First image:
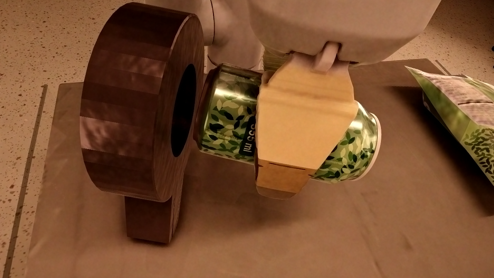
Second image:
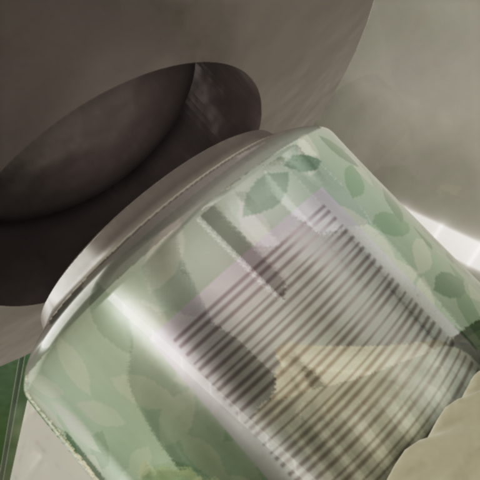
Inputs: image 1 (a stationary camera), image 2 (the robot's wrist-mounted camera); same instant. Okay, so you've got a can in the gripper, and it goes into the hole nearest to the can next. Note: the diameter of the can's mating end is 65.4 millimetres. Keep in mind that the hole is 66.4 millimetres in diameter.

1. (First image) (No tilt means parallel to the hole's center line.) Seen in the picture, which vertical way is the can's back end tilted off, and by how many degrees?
Down, 4°
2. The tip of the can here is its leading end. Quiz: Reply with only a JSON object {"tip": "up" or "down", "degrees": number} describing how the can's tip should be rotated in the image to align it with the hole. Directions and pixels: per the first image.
{"tip": "down", "degrees": 4}
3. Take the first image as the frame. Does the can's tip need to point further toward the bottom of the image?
Yes
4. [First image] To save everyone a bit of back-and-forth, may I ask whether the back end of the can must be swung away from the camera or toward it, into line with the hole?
Toward
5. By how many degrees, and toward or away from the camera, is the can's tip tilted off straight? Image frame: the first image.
4 degrees, toward the camera.
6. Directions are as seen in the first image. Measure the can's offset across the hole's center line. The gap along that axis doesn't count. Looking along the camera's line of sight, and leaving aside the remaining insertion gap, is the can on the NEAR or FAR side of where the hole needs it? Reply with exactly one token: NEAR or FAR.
NEAR
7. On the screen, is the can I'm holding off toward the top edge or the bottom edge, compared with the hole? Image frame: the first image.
top
